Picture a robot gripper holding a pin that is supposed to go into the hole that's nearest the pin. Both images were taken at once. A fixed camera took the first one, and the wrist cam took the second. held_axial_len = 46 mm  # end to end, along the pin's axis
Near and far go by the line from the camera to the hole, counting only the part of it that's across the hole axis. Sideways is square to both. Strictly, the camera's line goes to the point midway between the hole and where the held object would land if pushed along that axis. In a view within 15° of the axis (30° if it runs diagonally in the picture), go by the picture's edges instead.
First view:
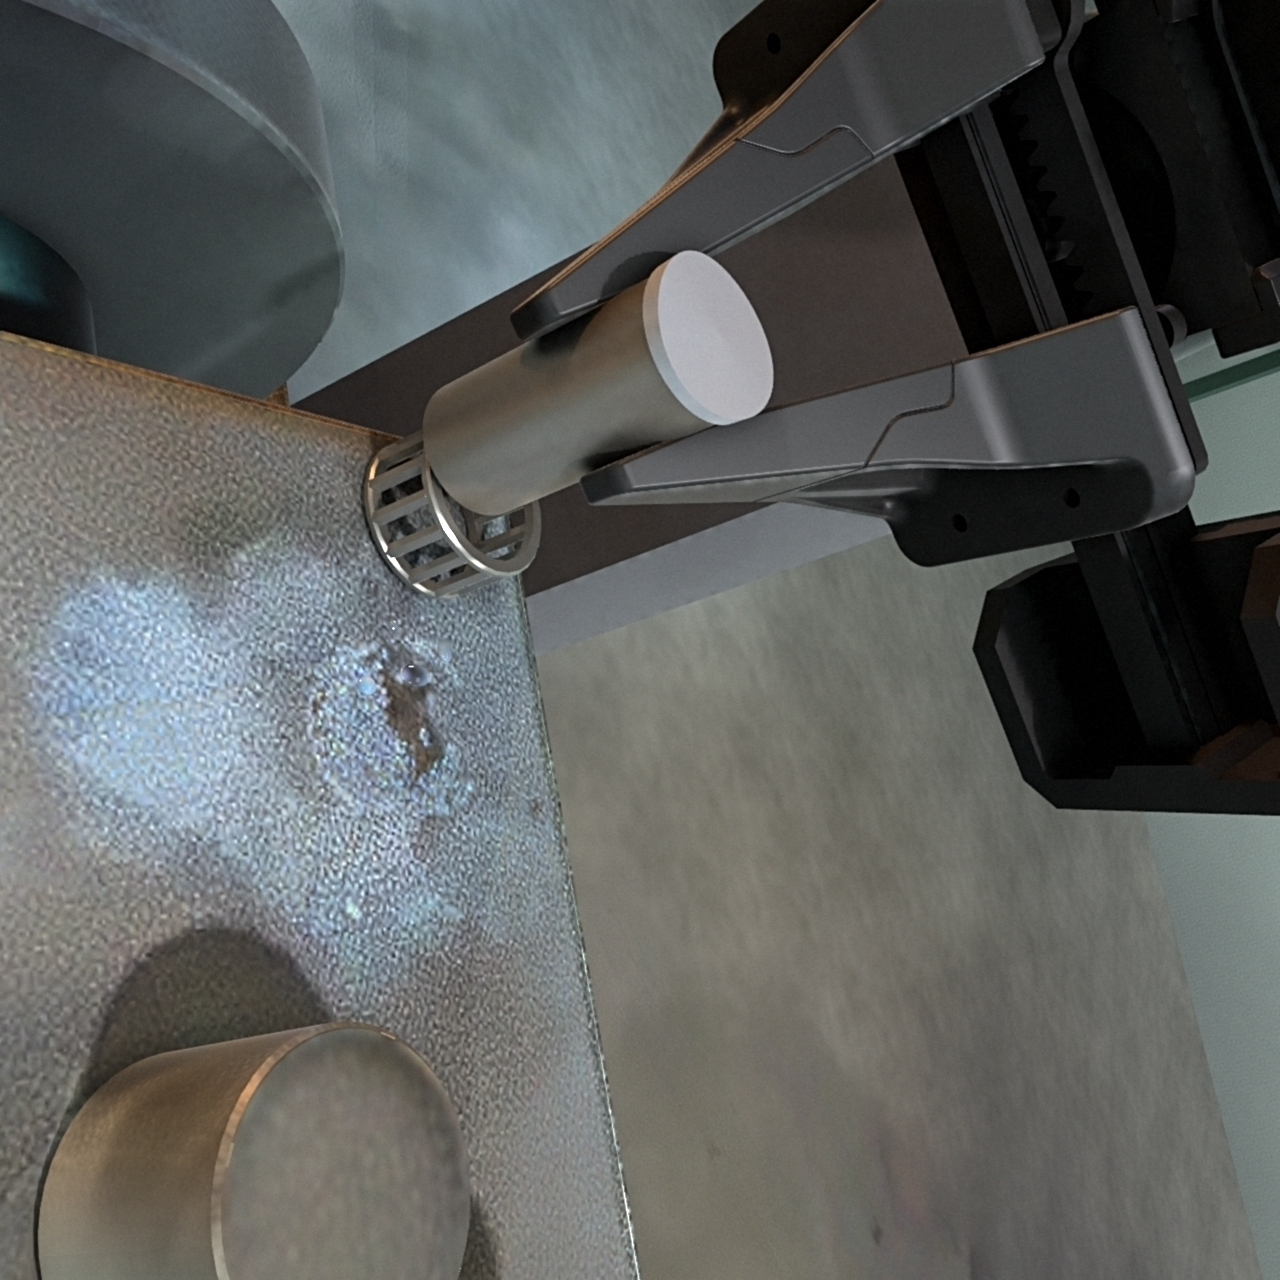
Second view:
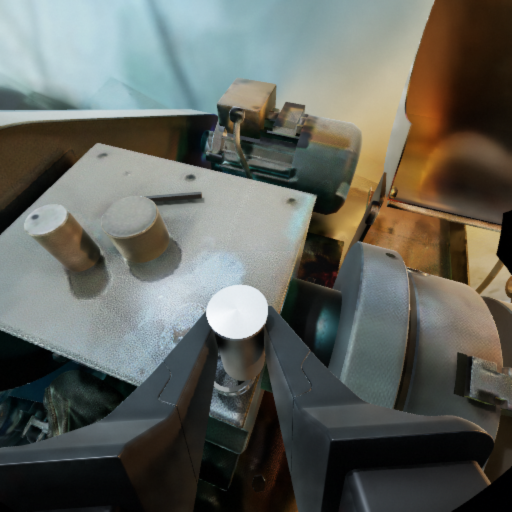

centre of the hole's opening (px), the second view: (230, 364)

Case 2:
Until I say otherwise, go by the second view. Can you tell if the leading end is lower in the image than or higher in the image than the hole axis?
higher

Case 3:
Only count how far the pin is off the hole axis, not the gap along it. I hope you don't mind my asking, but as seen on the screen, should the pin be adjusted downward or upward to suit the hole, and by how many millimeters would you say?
Downward, 1.8 mm
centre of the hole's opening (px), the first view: (487, 493)
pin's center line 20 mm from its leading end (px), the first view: (571, 404)
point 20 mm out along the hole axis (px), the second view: (226, 353)
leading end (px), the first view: (474, 450)
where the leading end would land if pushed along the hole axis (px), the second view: (243, 360)
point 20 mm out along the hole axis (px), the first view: (595, 446)
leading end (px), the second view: (243, 359)

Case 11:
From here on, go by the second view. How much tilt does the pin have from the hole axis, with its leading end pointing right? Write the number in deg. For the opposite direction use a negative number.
+0.6

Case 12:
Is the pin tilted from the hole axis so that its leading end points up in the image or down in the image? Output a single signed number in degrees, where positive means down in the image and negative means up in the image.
+8.5

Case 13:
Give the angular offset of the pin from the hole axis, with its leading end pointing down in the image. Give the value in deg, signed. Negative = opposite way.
+8.5
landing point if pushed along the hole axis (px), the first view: (464, 454)
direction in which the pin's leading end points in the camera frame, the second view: [0.02, 0.66, 0.75]

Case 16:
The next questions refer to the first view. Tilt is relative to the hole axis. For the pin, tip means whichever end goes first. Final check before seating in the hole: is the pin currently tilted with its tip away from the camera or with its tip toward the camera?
It is tilted with its tip 8.5° away from the camera.
